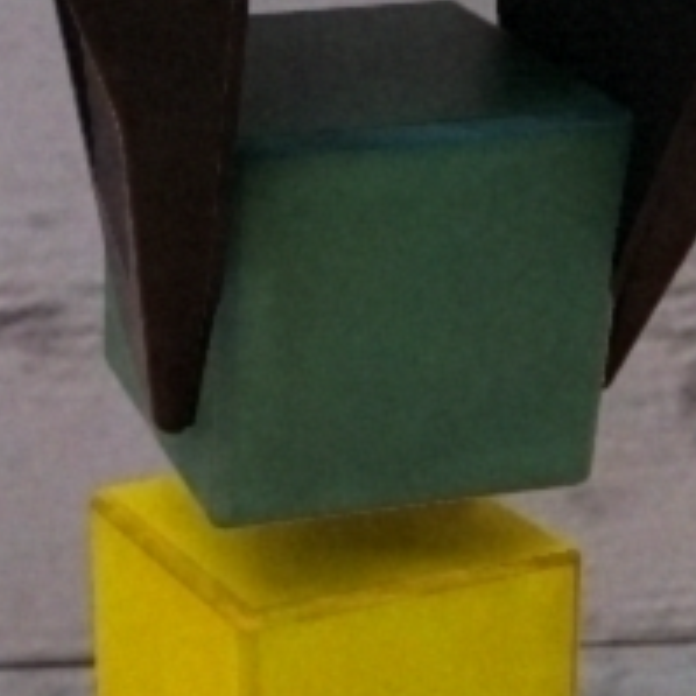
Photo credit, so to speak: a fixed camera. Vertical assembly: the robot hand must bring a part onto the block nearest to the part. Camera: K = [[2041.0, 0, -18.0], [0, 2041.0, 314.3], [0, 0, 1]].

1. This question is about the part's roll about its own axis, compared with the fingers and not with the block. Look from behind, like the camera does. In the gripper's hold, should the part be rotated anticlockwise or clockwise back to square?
It should be rotated clockwise by 3 degrees.
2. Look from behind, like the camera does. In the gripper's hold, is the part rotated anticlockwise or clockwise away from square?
It's rotated anticlockwise by 3 degrees.
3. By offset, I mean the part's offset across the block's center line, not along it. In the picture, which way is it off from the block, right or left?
right
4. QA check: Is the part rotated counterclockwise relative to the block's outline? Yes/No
No
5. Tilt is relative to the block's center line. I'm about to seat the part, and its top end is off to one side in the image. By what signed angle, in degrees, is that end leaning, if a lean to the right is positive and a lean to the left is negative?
4°
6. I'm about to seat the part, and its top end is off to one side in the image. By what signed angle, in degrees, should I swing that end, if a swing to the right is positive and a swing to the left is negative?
-4°
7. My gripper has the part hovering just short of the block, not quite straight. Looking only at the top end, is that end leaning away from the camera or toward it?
Toward the camera.
